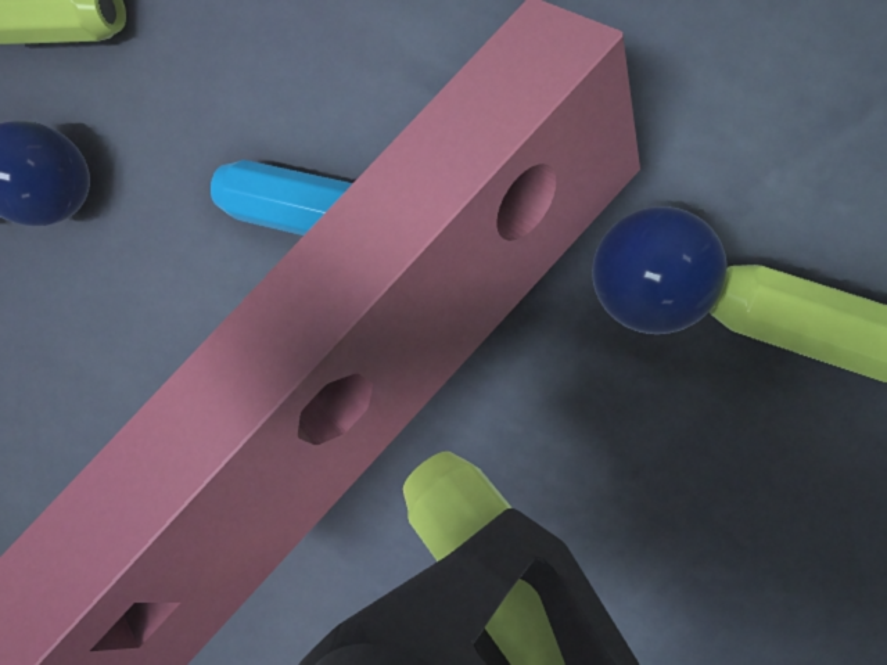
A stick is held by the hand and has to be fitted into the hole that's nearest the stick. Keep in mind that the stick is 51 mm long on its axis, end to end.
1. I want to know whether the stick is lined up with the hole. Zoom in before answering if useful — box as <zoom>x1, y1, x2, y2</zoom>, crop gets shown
<zoom>140, 205, 600, 665</zoom>
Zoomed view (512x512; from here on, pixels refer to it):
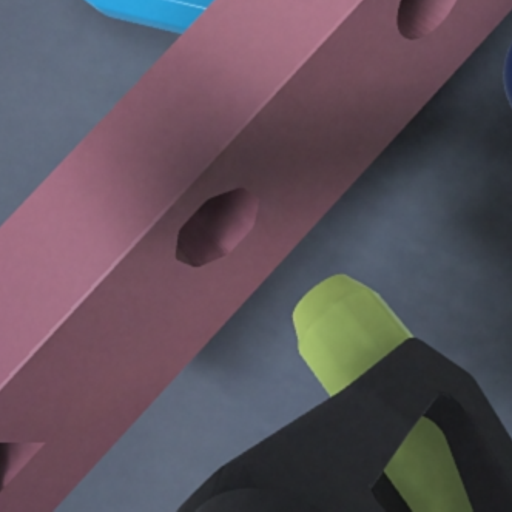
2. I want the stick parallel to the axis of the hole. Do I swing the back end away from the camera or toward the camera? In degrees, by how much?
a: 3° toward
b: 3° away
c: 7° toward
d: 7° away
a
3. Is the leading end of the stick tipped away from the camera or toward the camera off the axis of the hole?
toward
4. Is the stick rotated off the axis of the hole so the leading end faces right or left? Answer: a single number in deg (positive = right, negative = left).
5
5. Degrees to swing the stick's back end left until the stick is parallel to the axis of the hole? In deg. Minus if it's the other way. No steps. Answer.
-5
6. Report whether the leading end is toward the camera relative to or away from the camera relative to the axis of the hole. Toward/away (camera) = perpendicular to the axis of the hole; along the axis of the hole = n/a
away
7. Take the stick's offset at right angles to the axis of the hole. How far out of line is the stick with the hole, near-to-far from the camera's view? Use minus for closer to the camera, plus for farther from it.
+13 mm
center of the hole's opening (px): x=218, y=228
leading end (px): x=319, y=296
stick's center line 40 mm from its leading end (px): x=454, y=471
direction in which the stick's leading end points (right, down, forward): [-0.59, -0.64, 0.49]
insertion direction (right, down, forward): [-0.65, -0.56, 0.52]
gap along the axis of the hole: 20 mm
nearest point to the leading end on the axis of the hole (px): x=279, y=296
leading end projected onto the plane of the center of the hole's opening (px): x=261, y=234
